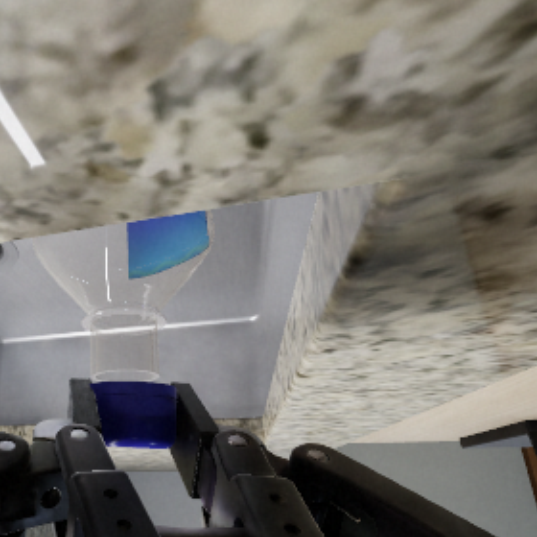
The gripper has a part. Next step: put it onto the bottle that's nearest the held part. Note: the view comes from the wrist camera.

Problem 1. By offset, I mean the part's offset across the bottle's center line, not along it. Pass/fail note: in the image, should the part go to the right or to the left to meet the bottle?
To the left

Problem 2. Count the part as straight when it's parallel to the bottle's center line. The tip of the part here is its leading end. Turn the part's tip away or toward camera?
away

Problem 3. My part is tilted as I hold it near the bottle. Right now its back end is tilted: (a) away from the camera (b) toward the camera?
a

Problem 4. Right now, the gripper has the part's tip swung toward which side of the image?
Right

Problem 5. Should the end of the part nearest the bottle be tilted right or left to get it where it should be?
left

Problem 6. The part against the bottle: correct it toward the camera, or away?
away

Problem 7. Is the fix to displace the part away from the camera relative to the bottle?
Yes
